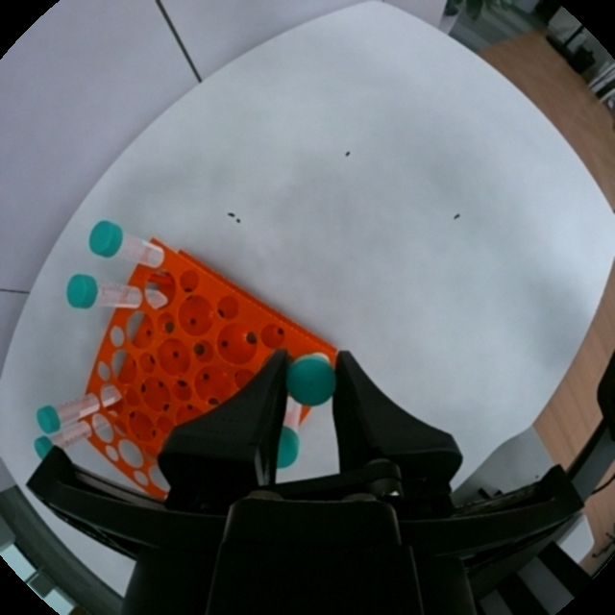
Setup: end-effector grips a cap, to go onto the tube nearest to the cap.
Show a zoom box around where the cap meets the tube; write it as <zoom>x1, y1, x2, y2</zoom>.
<zoom>250, 300, 370, 420</zoom>
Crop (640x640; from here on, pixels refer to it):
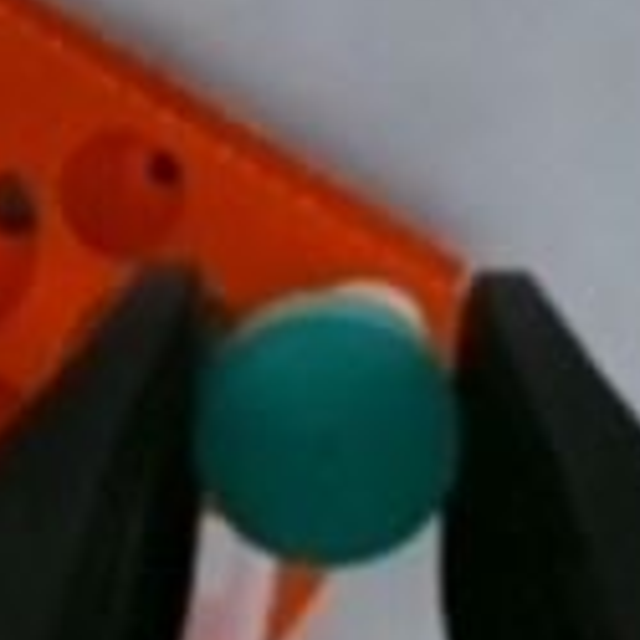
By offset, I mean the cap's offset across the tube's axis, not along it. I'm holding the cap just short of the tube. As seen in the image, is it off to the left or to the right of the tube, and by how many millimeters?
To the left, 3 mm
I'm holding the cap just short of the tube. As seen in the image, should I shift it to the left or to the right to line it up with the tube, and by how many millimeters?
To the right, 3 mm
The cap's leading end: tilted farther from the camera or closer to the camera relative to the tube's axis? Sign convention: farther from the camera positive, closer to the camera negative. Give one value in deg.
+1
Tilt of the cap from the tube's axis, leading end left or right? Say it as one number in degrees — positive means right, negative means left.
-1
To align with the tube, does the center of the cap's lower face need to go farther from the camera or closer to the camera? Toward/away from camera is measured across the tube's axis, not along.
farther
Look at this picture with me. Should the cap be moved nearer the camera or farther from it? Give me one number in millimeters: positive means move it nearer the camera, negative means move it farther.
-6 mm
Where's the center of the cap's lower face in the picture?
(327, 416)
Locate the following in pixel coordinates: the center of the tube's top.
(370, 488)
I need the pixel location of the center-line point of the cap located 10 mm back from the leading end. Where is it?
(327, 445)
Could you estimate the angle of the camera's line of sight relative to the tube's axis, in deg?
17
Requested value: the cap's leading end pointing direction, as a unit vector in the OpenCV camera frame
[0.01, 0.04, 1.00]
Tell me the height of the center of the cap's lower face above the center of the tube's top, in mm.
0
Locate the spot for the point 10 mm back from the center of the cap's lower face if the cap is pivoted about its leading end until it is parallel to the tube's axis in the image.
(326, 447)
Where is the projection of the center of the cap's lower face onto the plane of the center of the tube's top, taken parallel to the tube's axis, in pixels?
(327, 416)
